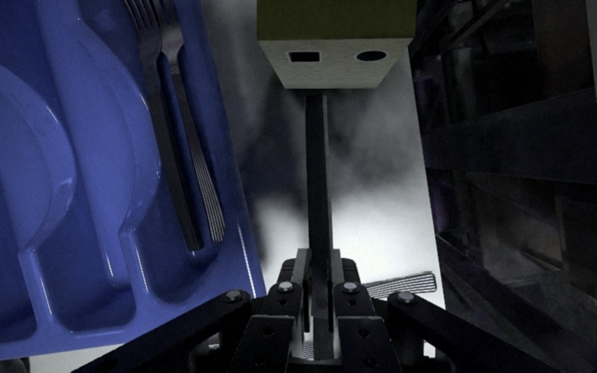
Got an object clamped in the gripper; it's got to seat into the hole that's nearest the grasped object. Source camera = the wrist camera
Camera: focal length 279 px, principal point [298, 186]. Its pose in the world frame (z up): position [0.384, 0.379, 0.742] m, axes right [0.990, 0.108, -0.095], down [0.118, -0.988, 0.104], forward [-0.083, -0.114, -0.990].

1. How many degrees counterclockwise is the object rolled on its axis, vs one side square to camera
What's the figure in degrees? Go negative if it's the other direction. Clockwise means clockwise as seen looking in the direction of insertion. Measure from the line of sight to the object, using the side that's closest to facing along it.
16
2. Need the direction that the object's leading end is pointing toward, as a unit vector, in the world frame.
[-0.15, 0.99, 0.04]
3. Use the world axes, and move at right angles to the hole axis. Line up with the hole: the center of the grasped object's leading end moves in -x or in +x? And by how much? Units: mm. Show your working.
Move right ≈ -5.7 mm, along [0.99, 0.09, -0.06]
Move away from the camera ≈ 0.1 mm, along [-0.06, -0.01, -1.00]
x: -5.7 × 0.99 + 0.1 × -0.06 = -5.6 mm
Final answer: -x, 5.6 mm
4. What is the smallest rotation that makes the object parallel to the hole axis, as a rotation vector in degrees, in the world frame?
[-3, 0, -4]
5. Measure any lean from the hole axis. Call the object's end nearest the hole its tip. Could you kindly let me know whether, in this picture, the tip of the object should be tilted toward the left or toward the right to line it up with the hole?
The tip should be tilted toward the right.
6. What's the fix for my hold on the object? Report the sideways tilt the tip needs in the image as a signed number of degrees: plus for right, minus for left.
4°
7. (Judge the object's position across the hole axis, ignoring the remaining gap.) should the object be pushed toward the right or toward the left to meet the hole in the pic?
toward the left
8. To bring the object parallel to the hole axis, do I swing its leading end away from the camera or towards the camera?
away
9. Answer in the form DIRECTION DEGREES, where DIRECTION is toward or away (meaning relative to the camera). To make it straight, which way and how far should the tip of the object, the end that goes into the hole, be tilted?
away 2
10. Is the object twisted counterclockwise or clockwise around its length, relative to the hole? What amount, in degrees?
counterclockwise, 15°
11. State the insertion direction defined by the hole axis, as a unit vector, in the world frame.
[-0.09, 1.00, 0.00]
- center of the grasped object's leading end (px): [315, 96]
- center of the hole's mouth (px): [304, 57]
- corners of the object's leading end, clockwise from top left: [304, 95], [322, 93], [326, 96], [309, 98]
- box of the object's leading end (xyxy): [304, 93, 326, 98]
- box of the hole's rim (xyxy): [287, 51, 319, 62]
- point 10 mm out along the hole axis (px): [304, 79]
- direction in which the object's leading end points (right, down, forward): [-0.05, -0.99, -0.14]
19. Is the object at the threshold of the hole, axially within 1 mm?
no
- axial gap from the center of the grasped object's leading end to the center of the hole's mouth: 17.7 mm
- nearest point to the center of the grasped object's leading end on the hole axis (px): [303, 96]
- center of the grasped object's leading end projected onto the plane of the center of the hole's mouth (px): [316, 57]
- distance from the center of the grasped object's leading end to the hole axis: 5.7 mm
